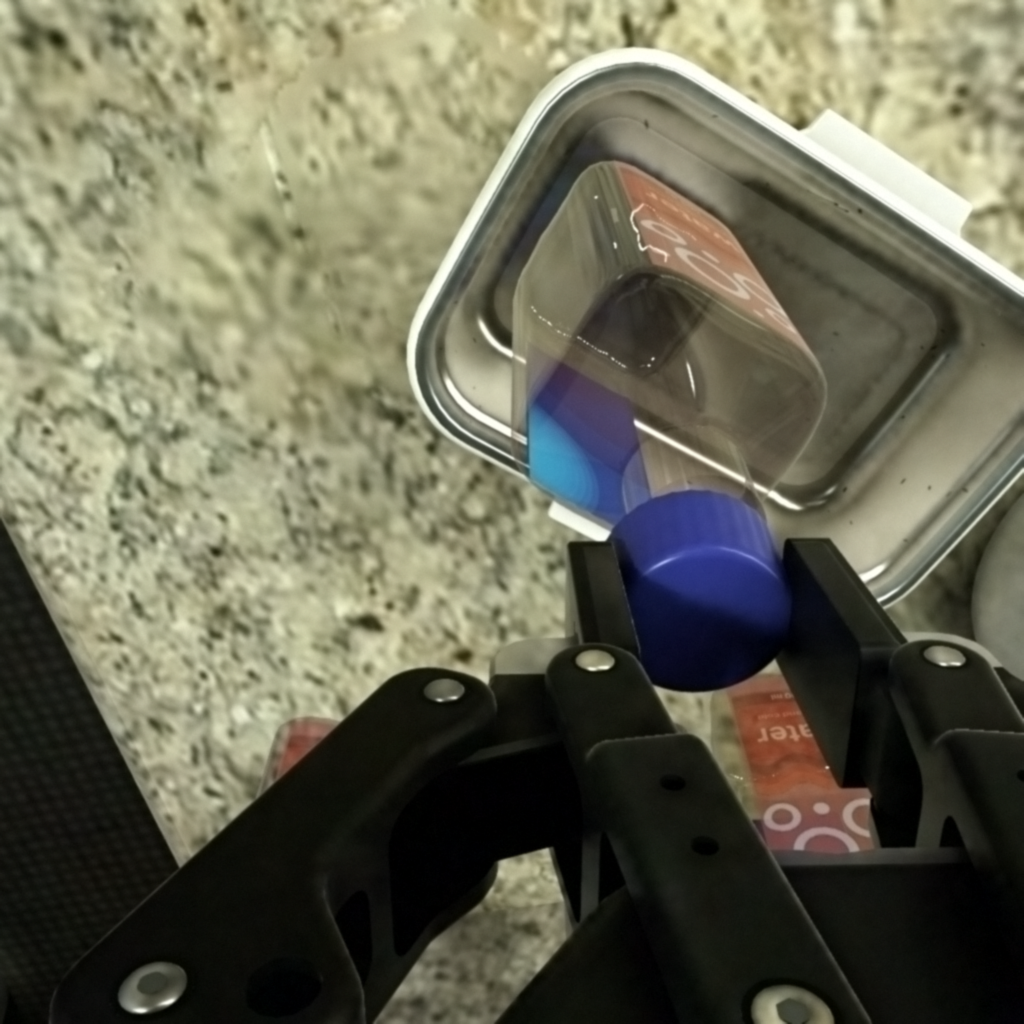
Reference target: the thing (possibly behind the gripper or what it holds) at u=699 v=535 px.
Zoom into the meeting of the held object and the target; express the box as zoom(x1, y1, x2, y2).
zoom(550, 410, 850, 710)
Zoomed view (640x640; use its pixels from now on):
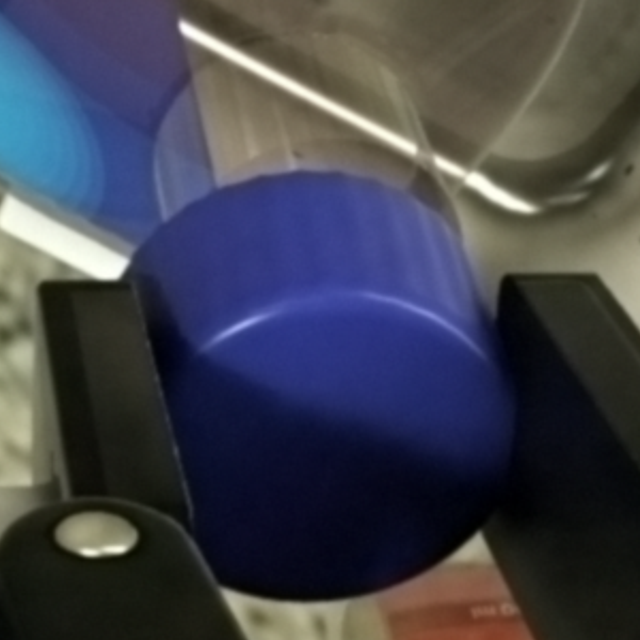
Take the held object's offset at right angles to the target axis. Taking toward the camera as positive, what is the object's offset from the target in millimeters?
5.4 mm
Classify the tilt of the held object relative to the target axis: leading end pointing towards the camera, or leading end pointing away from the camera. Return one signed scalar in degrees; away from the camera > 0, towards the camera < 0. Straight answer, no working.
-2
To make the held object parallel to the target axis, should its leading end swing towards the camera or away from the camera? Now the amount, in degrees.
away, 2 degrees
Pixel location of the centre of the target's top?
[319, 266]
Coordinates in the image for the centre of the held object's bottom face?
[292, 334]
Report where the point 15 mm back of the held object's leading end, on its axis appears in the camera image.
[322, 447]
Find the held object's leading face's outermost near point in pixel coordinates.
[248, 177]
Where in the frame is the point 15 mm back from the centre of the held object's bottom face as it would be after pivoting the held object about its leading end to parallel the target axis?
[320, 441]
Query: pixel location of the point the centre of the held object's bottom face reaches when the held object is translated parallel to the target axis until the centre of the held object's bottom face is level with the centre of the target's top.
[265, 227]
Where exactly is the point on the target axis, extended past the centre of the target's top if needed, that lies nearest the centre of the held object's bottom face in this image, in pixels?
[351, 375]
